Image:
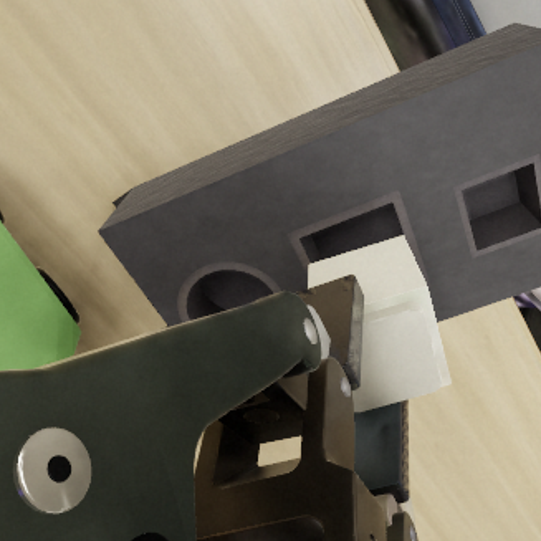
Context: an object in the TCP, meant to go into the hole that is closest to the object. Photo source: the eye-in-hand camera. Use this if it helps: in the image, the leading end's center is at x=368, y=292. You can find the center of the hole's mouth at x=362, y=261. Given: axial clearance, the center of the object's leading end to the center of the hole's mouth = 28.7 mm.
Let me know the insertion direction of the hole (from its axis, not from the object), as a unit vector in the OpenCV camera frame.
[-0.06, -0.58, 0.82]

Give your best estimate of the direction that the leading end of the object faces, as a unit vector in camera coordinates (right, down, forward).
[-0.05, -0.49, 0.87]

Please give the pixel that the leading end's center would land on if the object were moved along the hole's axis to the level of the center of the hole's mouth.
x=361, y=253

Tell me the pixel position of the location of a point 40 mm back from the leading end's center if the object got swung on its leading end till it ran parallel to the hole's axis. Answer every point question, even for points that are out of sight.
x=384, y=370

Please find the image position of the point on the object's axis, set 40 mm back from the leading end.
x=383, y=358

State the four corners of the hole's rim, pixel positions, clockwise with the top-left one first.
x=298, y=238, x=392, y=202, x=420, y=283, x=335, y=314

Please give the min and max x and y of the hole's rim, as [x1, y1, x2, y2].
[298, 202, 420, 314]

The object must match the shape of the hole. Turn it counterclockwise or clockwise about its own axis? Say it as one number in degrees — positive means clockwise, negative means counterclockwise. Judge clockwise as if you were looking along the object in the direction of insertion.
-4

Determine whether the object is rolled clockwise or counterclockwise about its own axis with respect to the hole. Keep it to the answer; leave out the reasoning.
Clockwise

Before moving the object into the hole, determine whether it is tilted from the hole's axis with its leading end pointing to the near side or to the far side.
Far side

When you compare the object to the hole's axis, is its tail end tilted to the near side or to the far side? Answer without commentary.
Near side

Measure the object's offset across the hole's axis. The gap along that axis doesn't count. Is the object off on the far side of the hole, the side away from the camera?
No

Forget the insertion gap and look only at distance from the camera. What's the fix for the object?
Move it away from the camera.

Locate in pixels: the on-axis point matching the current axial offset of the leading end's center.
x=369, y=301

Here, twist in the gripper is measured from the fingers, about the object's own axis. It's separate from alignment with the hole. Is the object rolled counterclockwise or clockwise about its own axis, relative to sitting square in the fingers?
Clockwise
